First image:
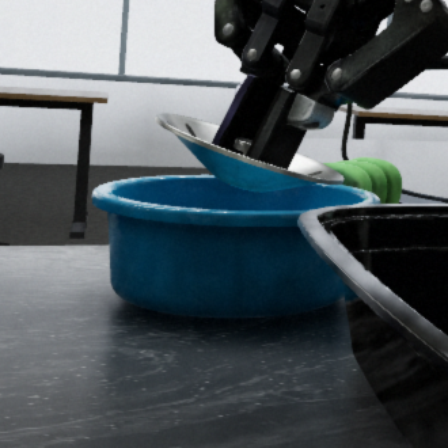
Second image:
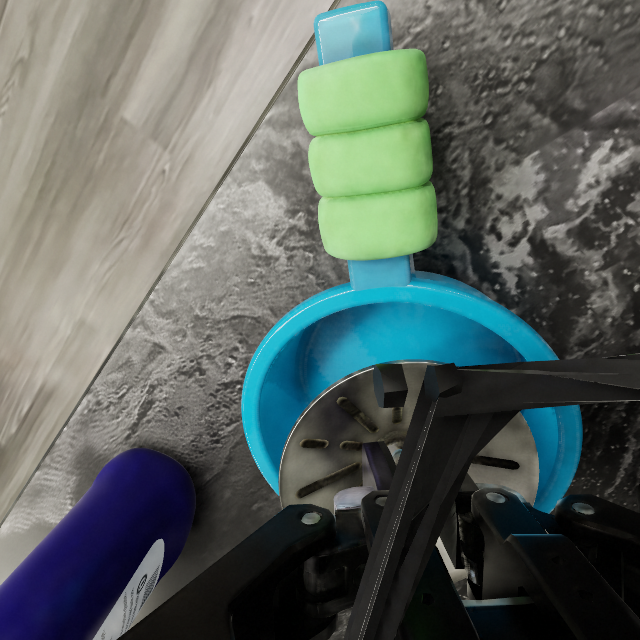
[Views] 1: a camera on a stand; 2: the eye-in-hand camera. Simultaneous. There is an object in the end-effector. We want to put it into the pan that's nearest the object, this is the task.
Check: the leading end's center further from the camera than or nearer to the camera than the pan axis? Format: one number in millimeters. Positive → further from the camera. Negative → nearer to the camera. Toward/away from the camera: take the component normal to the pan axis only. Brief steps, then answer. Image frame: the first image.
The first image: leading end at [237, 186], pan at [243, 191]
The second image: leading end at [399, 454], pan at [398, 439]
Let g be the gap along the axis, d the offset away from the first image's camera, and s the offset to the right in the first image
s ≈ -2.4 mm
In the first image it looks 2.3 mm out along the axis: 0.99 g + 0.14 d = 2.3
In the second image it looks 1.1 mm across the axis (right is positive): -0.73 d + 0.68 s = 1.1
Solving: g = 2.9 mm, d = -3.7 mm
Final answer: -3.7

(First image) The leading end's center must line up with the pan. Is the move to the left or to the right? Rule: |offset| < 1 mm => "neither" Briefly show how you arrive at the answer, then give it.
Leading end at [237, 186], pan at [243, 191]
Gap along the axis ≈ 2.8 mm
Pushed straight in, it lands at [237, 192]
Its miss has a component of 5.6 px to the left
Scale that way ≈ 2.4 px/mm
Offset = 5.6 / 2.4 = 2.3 mm
Final answer: Right

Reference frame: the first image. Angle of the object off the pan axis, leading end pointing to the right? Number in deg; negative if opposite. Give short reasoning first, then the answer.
Leading end at [237, 186]
10 mm back along its center line: [246, 164]
If it were straight, that would be at [239, 163]
The difference has a component of 6.9 px to the right
At about 2.41 px/mm, that's 6.9 / 2.41 = 2.9 mm
Its rear end leans asin(2.9 / 10) = 17° that way, so its leading end points to the left
Final answer: -17
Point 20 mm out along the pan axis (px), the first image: [246, 146]
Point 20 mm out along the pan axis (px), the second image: [392, 479]
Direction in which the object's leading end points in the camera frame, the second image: [-0.01, -0.25, 0.97]
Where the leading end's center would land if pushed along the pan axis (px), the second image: [399, 449]

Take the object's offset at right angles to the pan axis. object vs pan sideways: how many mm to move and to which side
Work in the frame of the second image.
1.0 mm, left

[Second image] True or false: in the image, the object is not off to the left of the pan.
True
